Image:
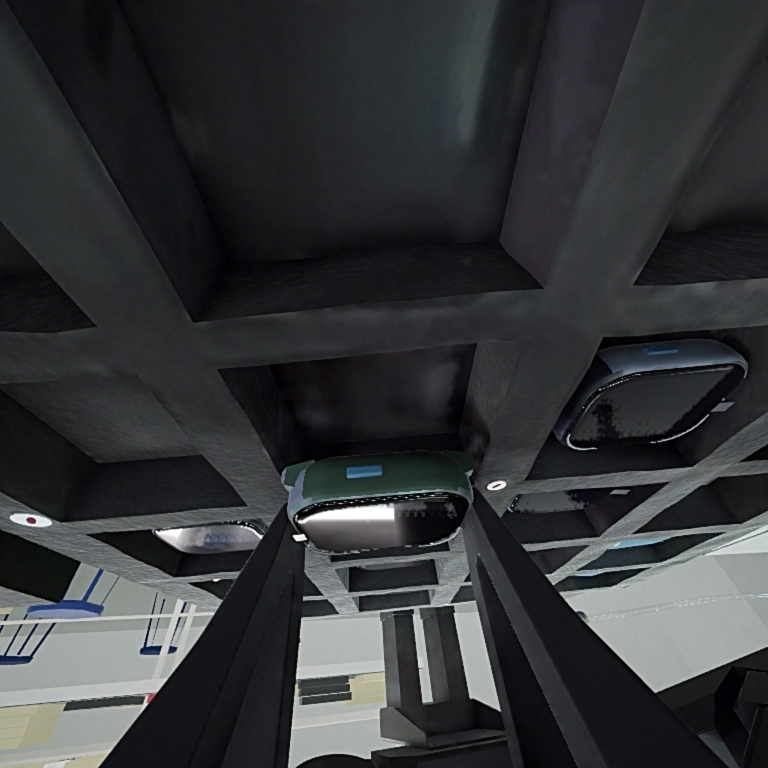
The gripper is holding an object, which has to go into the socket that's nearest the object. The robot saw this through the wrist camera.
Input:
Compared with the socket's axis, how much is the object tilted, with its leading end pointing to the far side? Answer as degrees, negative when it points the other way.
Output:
-1
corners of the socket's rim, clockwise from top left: [213, 364], [525, 337], [475, 484], [295, 501]
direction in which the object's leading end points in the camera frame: [-0.08, -0.72, 0.69]
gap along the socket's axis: 1.8 mm
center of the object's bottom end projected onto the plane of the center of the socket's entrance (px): [378, 472]
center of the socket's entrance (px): [380, 441]
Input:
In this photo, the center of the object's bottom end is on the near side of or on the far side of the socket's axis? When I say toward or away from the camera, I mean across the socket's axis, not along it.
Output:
far side
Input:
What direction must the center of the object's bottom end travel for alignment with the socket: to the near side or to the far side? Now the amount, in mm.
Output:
16.0 mm to the near side
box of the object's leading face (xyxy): [300, 442, 453, 506]
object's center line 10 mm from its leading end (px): [381, 513]
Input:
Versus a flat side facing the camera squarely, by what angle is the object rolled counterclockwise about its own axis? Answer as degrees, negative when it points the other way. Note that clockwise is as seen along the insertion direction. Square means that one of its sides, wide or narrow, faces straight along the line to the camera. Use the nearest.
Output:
-1
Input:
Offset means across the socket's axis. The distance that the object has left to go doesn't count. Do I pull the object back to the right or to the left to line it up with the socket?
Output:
right
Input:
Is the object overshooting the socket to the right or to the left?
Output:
left
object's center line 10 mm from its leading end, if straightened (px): [381, 512]
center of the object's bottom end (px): [379, 478]
